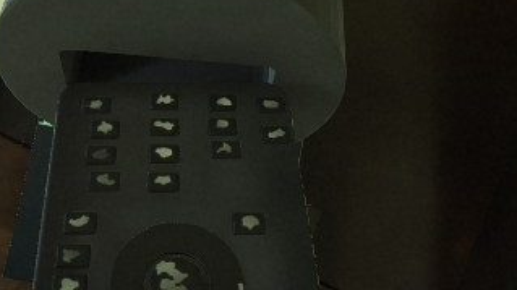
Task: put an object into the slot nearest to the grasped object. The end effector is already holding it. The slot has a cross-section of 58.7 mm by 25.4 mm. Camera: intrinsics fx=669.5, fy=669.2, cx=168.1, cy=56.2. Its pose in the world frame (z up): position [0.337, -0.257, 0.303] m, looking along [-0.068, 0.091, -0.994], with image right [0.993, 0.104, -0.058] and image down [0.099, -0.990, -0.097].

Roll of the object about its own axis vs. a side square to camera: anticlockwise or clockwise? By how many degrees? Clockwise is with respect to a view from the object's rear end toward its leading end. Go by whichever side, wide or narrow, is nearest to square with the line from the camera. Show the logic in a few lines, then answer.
Across its leading end, its midline runs from (72, 107) to (273, 107)
Square to the camera, that would run from (72, 109) to (273, 106)
So it's rolled about 1° clockwise
Final answer: Clockwise, 1°
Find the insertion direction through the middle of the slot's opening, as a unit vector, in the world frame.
[-0.01, 0.87, -0.50]
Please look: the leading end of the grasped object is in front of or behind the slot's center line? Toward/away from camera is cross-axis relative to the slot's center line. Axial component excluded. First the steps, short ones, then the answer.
Leading end at (173, 107), slot at (166, 83)
Gap along the axis ≈ 10.7 mm
Pushed straight in, it lands at (177, 74)
Its miss has a component of 10.4 px toward the viewer
Scale that way ≈ 1.97 px/mm
Offset = 10.4 / 1.97 = 5.3 mm
Final answer: In front
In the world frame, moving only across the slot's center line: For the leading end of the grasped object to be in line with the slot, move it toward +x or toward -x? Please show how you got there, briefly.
Move to the right ≈ -2.7 mm, along [1.00, -0.02, -0.06]
Move away from the viewer ≈ 5.3 mm, along [-0.07, -0.50, -0.86]
x: -2.7 × 1.0 + 5.3 × -0.07 = -3.1 mm
Final answer: -x
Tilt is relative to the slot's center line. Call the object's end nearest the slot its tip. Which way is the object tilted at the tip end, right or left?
Left
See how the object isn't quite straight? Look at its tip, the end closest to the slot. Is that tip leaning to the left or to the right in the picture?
Left
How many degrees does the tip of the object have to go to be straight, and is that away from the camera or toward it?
8°, toward the camera
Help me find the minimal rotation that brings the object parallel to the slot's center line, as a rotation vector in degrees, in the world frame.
[7, -3, -6]
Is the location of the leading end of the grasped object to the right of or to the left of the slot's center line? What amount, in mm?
Right, 2.7 mm
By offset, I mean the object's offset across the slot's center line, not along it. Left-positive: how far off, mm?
-2.7 mm
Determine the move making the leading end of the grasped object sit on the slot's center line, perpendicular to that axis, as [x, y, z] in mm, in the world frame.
[-3.1, -2.6, -4.4]
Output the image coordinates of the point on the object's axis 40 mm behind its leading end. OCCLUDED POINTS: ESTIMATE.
(174, 246)
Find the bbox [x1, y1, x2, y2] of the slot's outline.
[57, 48, 276, 116]
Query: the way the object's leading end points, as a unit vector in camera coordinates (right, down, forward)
[-0.01, -0.73, 0.68]
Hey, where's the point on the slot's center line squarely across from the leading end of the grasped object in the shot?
(161, 116)
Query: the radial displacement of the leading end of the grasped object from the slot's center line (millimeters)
5.9 mm
